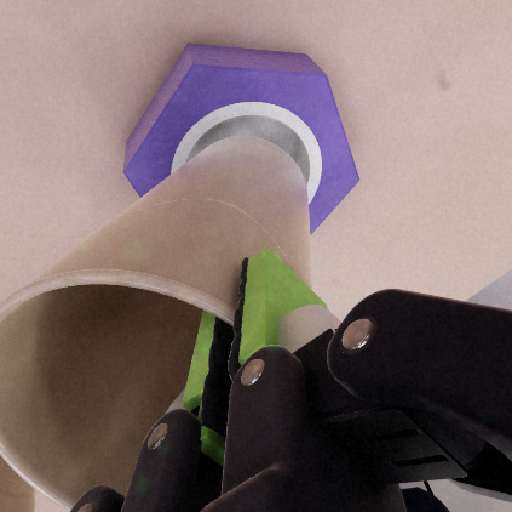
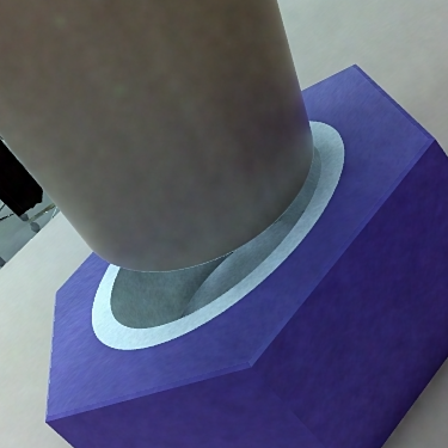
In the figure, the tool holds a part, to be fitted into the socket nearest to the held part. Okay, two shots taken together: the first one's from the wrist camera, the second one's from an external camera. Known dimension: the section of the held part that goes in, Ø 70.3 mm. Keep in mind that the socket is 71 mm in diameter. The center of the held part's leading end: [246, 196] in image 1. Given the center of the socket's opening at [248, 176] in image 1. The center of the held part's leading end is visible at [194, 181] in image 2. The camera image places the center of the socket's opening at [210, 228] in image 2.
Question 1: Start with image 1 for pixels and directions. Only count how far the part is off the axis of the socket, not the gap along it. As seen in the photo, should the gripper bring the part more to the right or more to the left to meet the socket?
It should bring it more to the right.
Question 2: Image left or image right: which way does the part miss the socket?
Image left
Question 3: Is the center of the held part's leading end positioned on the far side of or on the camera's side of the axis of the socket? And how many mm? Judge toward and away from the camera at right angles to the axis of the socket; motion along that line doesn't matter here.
far side, 4 mm
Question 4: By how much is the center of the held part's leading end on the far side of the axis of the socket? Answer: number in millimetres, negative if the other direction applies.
4
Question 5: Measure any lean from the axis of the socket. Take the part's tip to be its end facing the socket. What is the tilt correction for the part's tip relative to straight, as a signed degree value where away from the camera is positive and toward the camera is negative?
-14°
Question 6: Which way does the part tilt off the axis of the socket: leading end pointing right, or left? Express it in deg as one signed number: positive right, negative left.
16
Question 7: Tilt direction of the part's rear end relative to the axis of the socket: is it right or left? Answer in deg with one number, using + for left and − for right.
16
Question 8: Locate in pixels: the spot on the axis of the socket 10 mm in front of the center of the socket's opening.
[251, 185]
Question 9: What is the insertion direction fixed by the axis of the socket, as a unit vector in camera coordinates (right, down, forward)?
[-0.18, -0.58, 0.80]
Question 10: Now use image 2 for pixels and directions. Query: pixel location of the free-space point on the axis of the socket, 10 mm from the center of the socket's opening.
[187, 202]
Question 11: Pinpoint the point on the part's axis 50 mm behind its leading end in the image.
[117, 27]
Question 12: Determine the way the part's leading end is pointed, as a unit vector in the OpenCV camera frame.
[0.37, 0.66, 0.66]
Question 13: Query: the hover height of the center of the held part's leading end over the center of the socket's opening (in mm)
12 mm
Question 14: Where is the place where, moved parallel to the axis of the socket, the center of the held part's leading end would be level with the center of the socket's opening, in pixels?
[222, 213]
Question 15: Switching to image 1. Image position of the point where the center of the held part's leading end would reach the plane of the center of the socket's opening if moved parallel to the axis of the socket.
[243, 185]
